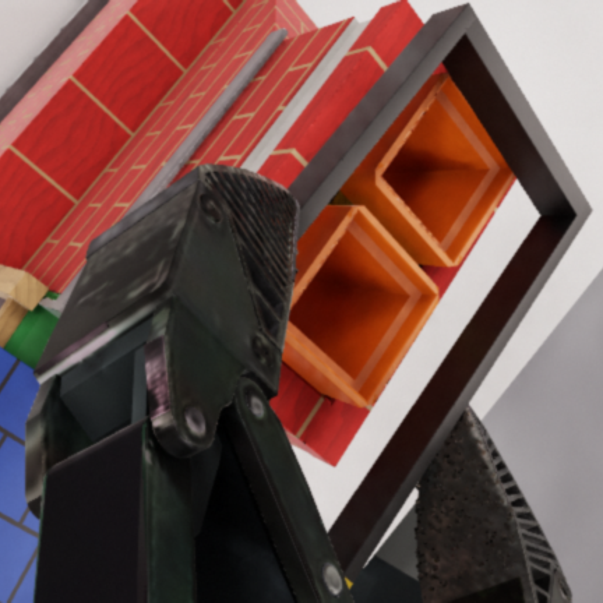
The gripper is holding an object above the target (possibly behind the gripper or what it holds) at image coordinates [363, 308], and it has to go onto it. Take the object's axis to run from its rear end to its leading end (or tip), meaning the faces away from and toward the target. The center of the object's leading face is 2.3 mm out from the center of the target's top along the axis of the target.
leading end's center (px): [353, 318]
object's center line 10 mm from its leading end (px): [376, 322]
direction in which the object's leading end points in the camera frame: [-0.57, -0.08, 0.82]
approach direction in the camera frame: [-0.56, -0.10, 0.82]
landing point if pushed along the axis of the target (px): [347, 317]
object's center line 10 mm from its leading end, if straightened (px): [376, 323]
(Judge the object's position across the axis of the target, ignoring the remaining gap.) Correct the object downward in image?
No
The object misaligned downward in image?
Yes
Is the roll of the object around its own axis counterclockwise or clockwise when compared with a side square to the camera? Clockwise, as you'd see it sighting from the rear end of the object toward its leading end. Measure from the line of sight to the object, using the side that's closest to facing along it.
clockwise
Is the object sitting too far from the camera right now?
No
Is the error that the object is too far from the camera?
No
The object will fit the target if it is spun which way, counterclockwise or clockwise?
counterclockwise
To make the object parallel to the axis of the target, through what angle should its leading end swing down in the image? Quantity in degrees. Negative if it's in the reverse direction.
-1
